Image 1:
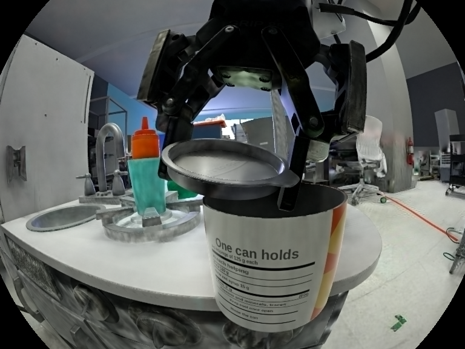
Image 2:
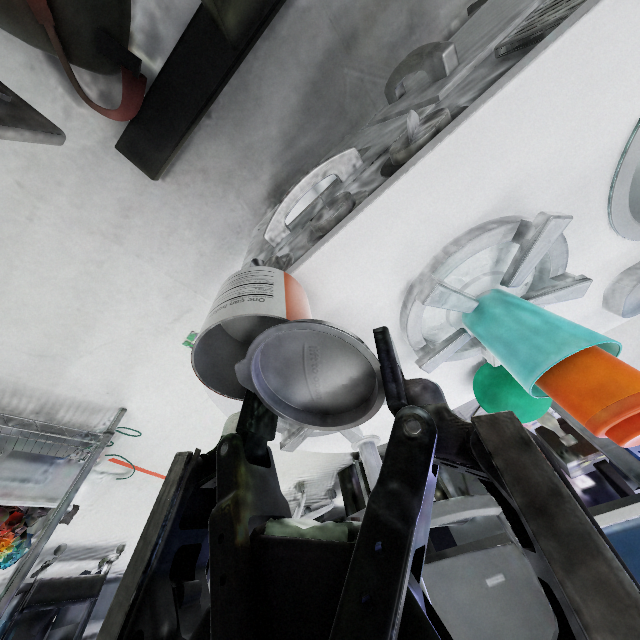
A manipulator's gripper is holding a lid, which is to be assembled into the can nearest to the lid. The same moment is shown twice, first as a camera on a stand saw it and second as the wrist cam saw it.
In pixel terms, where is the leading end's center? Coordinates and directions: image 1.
(225, 168)
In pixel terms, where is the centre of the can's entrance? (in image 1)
(274, 194)
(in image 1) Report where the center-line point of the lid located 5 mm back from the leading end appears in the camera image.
(226, 159)
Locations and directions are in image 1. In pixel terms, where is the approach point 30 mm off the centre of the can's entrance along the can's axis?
(271, 126)
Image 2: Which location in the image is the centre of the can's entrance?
(259, 364)
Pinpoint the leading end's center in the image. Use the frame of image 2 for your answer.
(315, 372)
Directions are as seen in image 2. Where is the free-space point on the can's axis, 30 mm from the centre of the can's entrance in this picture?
(255, 418)
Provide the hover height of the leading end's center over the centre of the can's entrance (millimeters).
12 mm
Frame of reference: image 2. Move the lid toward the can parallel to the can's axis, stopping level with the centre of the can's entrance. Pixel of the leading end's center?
(312, 355)
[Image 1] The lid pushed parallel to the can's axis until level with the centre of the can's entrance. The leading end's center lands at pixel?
(226, 190)
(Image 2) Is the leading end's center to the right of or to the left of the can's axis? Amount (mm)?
Right, 28 mm
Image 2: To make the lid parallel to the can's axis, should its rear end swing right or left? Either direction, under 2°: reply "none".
Right
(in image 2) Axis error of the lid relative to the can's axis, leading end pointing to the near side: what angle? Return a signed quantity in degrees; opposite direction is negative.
-6
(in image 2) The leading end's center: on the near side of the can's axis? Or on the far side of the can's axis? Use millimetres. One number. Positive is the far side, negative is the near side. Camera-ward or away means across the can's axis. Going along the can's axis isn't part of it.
-3
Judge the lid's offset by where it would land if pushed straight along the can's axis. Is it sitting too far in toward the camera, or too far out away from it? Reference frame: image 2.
Too far in toward the camera
